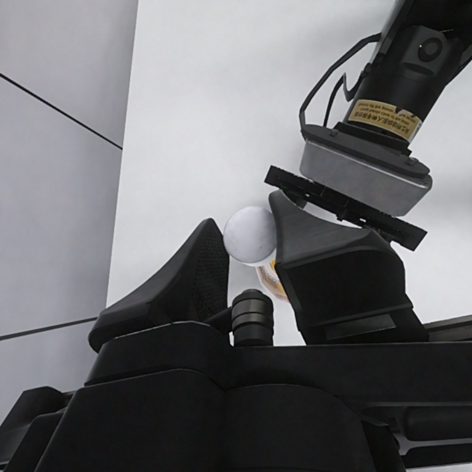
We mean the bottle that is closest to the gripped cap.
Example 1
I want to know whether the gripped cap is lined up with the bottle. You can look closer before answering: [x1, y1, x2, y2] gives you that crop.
[180, 150, 350, 320]
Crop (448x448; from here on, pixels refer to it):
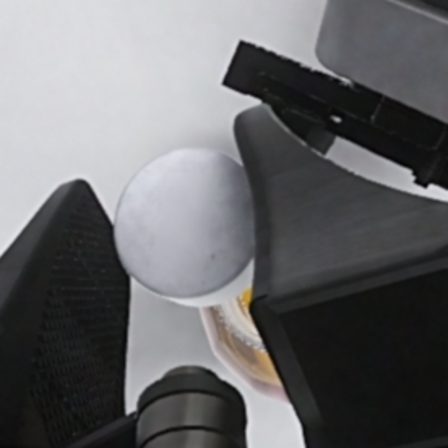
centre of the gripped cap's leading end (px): [202, 234]
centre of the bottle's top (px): [271, 286]
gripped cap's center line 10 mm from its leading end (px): [187, 222]
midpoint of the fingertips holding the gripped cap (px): [175, 183]
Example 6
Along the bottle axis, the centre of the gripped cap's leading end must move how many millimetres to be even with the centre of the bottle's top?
Can't tell exactly when looking along the axis: probably 2 to 16 mm. A side view would settle it.
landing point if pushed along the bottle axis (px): [210, 238]
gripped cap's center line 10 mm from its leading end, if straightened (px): [189, 227]
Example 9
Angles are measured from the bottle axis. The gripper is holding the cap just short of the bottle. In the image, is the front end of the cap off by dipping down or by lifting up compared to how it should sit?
down
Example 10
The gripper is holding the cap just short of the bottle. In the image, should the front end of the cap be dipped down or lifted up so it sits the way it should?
up
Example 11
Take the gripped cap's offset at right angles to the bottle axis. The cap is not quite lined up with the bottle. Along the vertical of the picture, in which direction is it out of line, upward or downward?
Upward
